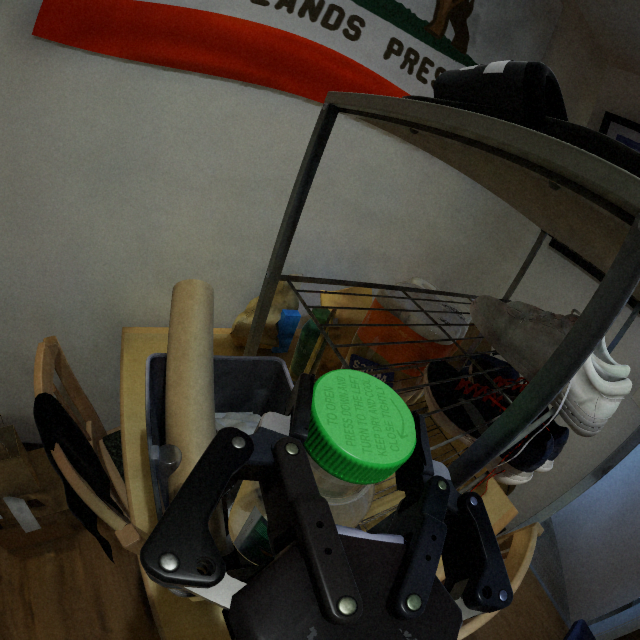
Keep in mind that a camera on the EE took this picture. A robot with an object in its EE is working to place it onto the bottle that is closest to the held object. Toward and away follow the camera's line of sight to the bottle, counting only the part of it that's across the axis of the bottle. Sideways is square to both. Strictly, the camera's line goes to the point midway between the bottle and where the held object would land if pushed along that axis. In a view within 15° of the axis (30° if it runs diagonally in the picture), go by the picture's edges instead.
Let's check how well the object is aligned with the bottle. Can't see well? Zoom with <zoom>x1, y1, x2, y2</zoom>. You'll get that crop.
<zoom>260, 360, 430, 530</zoom>
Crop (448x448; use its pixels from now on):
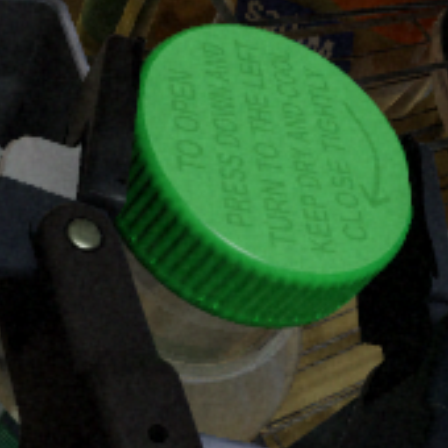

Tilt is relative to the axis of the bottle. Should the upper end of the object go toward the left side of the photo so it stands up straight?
Yes

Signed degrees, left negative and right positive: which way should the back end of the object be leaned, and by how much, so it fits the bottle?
-3.8°

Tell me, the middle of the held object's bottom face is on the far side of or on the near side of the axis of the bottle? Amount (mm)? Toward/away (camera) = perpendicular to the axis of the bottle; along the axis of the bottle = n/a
Far side, 2 mm

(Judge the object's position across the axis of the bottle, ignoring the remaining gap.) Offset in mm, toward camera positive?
-2 mm

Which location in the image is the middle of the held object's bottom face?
x=241, y=189

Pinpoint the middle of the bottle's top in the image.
x=216, y=217

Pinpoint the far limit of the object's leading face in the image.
x=297, y=110

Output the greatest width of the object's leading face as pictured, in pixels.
307 px

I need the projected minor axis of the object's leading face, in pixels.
221 px

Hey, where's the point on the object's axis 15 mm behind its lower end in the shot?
x=280, y=145

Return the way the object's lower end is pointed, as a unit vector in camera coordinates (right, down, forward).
[-0.40, 0.75, 0.52]

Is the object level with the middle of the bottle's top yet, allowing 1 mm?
No

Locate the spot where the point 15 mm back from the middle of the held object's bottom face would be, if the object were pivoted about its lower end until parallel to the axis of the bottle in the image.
x=275, y=142

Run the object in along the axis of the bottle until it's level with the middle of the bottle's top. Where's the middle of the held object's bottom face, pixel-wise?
x=224, y=213
